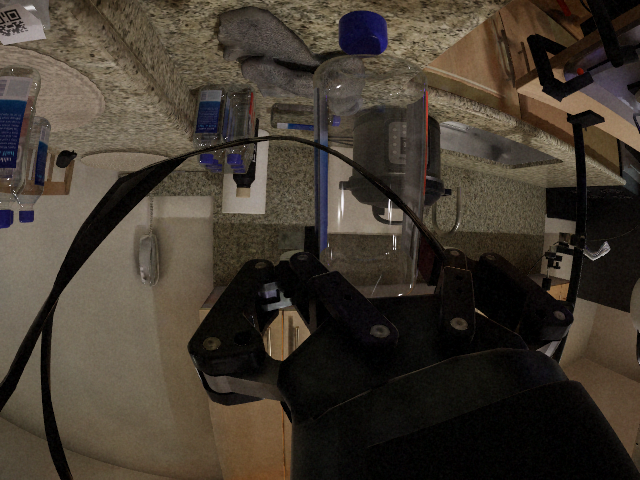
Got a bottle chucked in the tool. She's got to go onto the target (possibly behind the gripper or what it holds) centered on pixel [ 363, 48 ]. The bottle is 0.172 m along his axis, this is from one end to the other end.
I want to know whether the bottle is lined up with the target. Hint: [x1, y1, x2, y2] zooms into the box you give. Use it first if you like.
[230, 0, 530, 300]
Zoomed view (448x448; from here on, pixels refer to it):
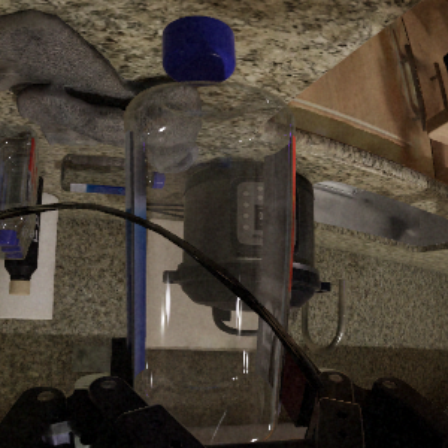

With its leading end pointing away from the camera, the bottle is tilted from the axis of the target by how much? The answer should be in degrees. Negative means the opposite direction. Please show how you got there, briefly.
If it were straight, the bottle would be seen about 59° from end-on
It's seen about 73° from end-on
Its rear end leans 73 - 59 = 14° away from the camera, so its leading end points towards the camera
So: -14

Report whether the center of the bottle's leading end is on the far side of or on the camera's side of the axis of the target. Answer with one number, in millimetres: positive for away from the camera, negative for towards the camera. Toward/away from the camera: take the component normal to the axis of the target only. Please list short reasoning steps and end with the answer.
Leading end at (207, 99), target at (199, 72)
Gap along the axis ≈ 18.6 mm
Pushed straight on, it lands at (206, 62)
Its miss has a component of 9.6 px towards the camera
Scale that way ≈ 1.32 px/mm
Offset = 9.6 / 1.32 = 7.3 mm
So: -7.3

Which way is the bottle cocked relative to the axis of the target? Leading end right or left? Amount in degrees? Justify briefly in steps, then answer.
Leading end at (207, 99)
50 mm back along its center line: (208, 224)
If it were straight, that would be at (207, 220)
The difference has a component of 1.0 px right
At about 2.71 px/mm, that's 1.0 / 2.71 = 0.4 mm
Its rear end leans asin(0.4 / 50) = 0° that way
So: 0 deg
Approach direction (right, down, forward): [0.04, -1.00, -0.09]
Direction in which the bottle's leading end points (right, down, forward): [-0.01, -0.95, -0.32]
